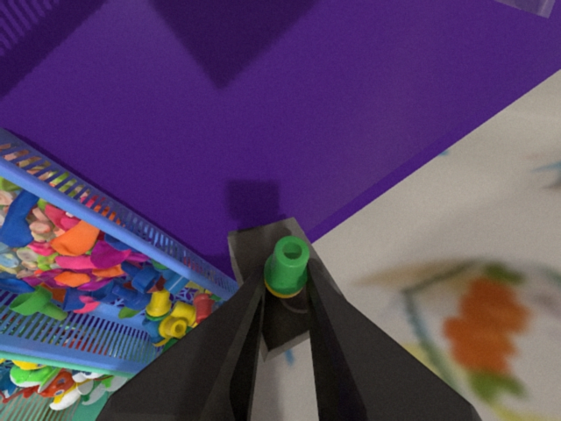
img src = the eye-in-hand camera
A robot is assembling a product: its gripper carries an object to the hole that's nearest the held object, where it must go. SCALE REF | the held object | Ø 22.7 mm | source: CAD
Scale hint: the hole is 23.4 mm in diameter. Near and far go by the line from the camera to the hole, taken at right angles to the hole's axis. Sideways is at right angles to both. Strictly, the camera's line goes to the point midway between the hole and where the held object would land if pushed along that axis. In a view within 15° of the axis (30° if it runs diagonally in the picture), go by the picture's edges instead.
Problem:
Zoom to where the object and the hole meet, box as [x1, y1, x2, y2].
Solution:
[210, 190, 330, 310]
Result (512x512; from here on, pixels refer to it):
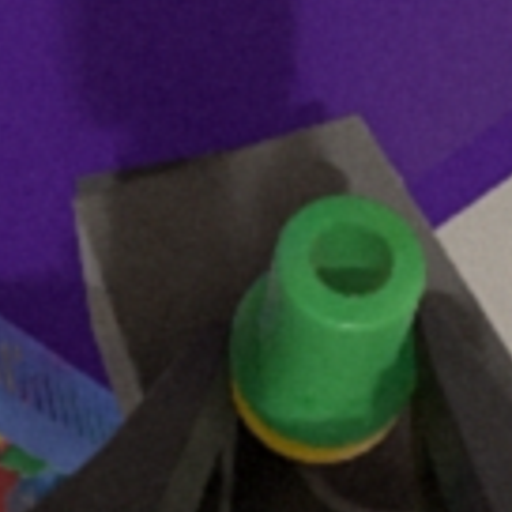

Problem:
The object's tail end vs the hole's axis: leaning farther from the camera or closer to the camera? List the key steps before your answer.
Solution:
If it were straight, the object would be seen about 25° from end-on
It's seen about 21° from end-on
Its tail end leans 25 - 21 = 4° closer to the camera, so its leading end points farther from the camera
=> closer
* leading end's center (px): (318, 371)
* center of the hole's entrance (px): (384, 418)
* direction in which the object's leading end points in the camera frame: [-0.09, 0.61, 0.78]
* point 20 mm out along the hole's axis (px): (414, 351)
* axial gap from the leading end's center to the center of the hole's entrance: 6.7 mm
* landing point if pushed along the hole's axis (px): (312, 393)
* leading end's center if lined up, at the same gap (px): (393, 398)
